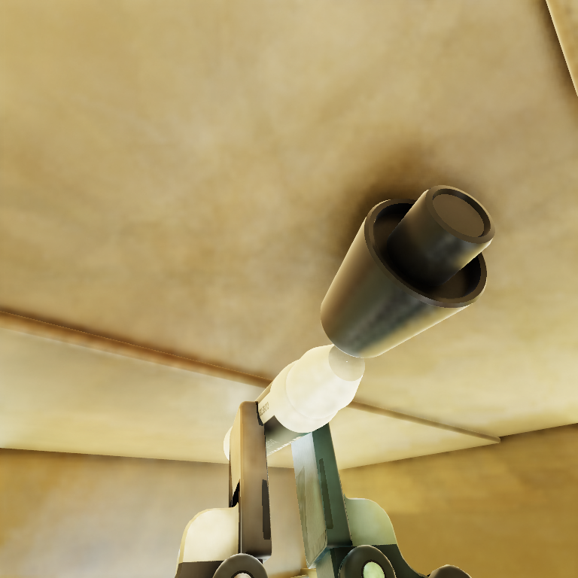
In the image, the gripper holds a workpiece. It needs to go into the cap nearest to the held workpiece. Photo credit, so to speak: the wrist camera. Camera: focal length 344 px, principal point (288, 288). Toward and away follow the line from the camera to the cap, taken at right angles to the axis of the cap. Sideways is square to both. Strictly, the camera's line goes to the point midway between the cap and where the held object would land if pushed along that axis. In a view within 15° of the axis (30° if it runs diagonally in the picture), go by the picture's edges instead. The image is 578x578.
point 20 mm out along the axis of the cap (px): (321, 357)
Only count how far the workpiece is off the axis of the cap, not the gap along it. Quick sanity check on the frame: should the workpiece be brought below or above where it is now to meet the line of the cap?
Above
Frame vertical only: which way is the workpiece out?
Toward the bottom
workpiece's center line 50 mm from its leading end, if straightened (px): (283, 416)
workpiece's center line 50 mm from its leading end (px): (279, 415)
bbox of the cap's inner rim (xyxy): [321, 288, 391, 357]
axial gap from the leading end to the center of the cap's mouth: 6.2 mm
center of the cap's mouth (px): (356, 321)
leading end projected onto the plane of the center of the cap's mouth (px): (360, 349)
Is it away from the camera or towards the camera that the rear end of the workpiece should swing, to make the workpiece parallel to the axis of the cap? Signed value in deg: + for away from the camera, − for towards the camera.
1
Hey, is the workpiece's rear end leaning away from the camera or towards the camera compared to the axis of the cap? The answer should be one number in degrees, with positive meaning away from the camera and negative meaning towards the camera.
-1
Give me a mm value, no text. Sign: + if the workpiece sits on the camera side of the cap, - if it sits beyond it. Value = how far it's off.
4.1
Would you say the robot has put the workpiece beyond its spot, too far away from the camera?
No
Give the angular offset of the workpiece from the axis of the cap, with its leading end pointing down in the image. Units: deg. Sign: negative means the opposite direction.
1
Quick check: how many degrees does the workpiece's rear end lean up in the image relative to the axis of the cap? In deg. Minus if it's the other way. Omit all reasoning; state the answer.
1
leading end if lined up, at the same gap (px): (344, 334)
